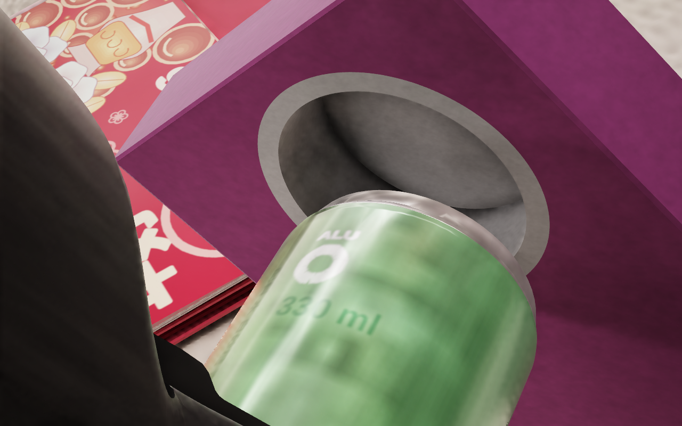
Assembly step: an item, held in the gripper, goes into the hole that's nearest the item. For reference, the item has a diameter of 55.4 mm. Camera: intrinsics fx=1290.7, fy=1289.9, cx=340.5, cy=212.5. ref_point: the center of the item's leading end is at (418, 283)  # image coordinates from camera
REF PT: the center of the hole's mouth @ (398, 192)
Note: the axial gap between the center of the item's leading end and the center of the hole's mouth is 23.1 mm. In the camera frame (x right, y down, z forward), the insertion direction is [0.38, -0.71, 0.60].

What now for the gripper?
Swing the item's rear end 2° right and 5° away from the camera, pivoting on its leading end. Shift the item 12 mm left and 5 mm away from the camera. Then push it straight in.
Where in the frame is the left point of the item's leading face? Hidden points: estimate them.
(309, 225)
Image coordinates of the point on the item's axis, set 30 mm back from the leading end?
(361, 390)
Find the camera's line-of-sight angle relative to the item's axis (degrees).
50°
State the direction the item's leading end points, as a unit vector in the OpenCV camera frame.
[0.40, -0.64, 0.66]
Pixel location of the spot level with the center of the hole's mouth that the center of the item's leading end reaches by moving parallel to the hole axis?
(455, 204)
